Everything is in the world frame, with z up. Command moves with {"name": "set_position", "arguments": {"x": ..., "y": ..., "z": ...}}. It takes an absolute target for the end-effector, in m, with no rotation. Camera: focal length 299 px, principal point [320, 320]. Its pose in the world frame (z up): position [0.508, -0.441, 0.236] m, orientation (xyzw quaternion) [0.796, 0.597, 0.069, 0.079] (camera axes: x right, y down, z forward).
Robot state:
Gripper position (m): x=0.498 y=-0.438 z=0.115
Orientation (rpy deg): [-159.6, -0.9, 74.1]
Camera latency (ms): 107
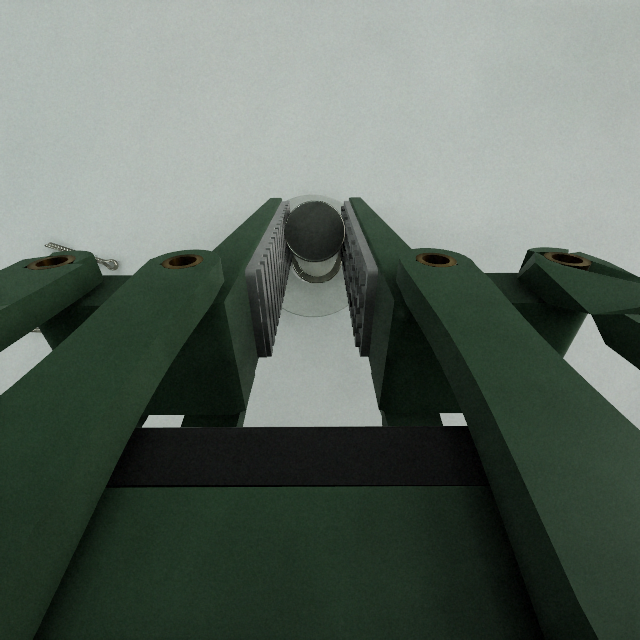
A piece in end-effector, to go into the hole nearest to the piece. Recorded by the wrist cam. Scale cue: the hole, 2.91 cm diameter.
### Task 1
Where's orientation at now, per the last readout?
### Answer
[-159.6, -0.9, 74.1]

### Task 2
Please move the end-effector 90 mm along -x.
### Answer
{"name": "set_position", "arguments": {"x": 0.408, "y": -0.438, "z": 0.115}}

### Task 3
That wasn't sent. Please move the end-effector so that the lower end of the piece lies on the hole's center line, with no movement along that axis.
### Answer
{"name": "set_position", "arguments": {"x": 0.497, "y": -0.440, "z": 0.115}}
